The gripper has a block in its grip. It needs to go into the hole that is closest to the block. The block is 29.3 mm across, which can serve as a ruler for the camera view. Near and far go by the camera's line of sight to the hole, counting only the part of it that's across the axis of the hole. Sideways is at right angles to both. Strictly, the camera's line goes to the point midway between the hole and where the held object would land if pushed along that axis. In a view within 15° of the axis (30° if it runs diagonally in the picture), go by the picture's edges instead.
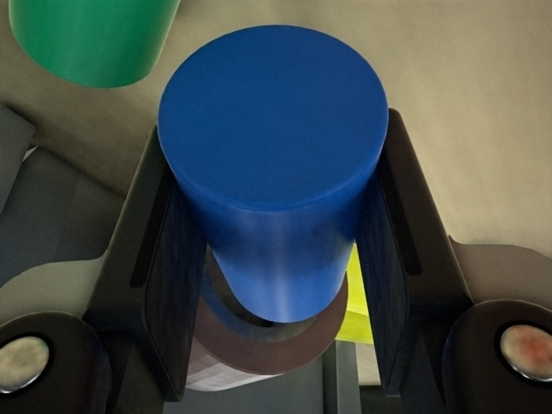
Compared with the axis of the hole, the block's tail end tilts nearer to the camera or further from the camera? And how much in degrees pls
22 deg nearer

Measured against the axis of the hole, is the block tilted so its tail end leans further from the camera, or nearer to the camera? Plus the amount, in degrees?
22 deg nearer

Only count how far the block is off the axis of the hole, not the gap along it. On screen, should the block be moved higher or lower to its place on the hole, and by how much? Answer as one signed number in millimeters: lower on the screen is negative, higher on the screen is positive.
+2 mm

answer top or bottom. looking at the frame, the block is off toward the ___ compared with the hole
bottom

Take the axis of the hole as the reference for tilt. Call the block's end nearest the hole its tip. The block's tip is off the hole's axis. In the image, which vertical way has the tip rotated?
Down

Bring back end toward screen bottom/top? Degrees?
Toward screen bottom, 17°

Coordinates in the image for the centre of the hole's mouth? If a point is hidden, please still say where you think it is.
[264, 268]

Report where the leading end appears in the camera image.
[285, 263]

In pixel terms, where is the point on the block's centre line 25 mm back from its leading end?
[281, 221]

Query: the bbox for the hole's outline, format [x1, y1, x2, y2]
[209, 215, 315, 327]

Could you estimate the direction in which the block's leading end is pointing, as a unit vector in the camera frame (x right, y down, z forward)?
[0.05, 0.45, 0.89]

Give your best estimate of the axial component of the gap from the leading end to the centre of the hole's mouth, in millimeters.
11

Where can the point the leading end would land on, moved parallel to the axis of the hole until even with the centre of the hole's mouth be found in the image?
[267, 276]

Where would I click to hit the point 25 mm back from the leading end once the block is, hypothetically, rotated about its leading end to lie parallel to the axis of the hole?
[339, 224]
